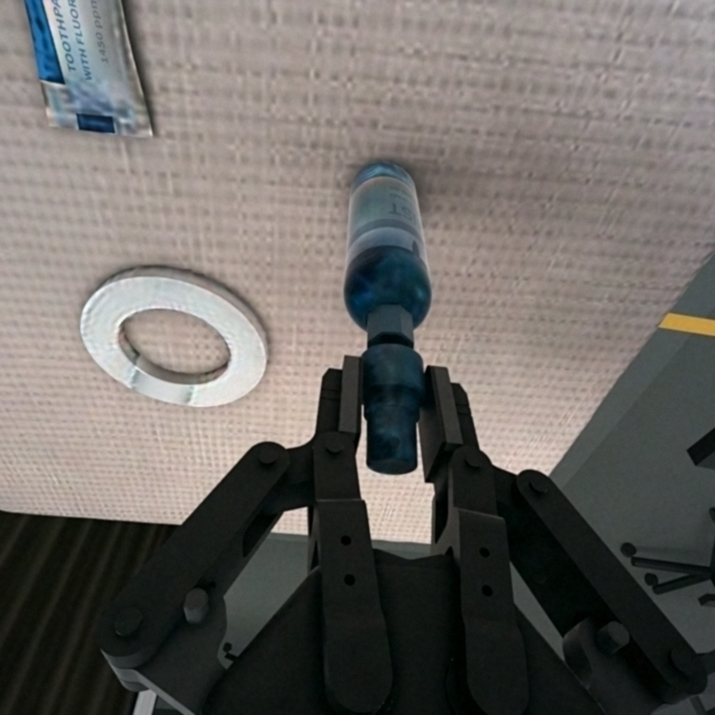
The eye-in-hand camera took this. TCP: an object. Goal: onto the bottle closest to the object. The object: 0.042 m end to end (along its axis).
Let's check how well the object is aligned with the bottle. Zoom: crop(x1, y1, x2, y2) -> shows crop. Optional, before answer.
crop(300, 290, 500, 490)
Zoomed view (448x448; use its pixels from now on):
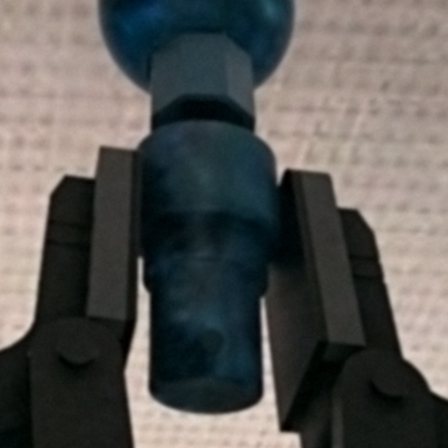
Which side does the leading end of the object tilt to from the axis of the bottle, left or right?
right
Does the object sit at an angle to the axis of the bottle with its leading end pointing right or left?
right
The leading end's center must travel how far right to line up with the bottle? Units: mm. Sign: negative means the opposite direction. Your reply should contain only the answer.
0
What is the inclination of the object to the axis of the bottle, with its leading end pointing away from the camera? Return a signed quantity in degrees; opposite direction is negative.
-12
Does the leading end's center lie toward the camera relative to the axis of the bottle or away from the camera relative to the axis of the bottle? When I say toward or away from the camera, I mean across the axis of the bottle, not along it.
away
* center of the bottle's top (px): [202, 135]
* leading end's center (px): [204, 159]
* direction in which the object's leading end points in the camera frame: [0.06, -0.83, 0.56]
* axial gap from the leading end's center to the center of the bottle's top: 4 mm
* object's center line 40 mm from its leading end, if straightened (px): [213, 354]
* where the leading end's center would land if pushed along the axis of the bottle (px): [204, 144]
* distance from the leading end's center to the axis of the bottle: 2 mm
